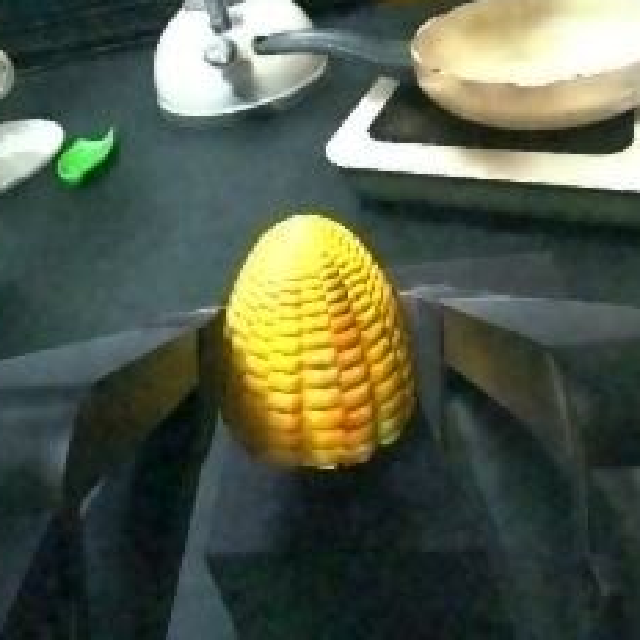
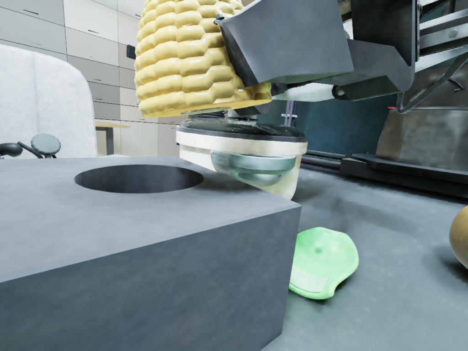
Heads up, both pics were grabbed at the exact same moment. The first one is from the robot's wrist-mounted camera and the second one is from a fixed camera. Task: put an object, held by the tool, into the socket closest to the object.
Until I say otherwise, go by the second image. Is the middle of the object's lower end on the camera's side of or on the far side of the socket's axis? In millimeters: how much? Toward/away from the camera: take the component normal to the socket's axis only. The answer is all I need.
11.9 mm to the camera's side
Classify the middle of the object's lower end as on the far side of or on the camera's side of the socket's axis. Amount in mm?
11.9 mm to the camera's side
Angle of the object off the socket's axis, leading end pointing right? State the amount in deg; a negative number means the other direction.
12
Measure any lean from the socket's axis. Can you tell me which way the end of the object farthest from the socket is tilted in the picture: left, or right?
Left
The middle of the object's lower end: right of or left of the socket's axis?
Right
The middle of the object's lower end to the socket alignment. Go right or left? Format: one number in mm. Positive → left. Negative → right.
19.8
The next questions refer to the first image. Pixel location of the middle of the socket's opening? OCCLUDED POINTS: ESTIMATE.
(420, 409)
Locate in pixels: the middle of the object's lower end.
(318, 392)
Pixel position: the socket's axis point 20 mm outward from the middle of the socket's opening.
(409, 346)
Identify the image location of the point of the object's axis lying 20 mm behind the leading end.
(310, 305)
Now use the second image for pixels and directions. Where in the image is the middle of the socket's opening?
(145, 175)
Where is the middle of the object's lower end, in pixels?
(208, 111)
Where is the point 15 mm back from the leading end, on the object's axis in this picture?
(200, 58)
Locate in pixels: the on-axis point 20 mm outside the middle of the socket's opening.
(145, 118)
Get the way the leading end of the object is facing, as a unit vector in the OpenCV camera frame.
[0.12, 0.96, 0.24]
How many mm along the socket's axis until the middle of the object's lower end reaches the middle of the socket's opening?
23.9 mm
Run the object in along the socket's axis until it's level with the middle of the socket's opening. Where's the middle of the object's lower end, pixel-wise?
(204, 185)
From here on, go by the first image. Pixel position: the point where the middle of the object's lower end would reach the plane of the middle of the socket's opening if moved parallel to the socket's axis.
(339, 469)
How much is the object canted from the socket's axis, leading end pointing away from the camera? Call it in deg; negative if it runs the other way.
-9
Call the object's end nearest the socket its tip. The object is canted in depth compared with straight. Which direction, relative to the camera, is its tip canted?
Toward the camera
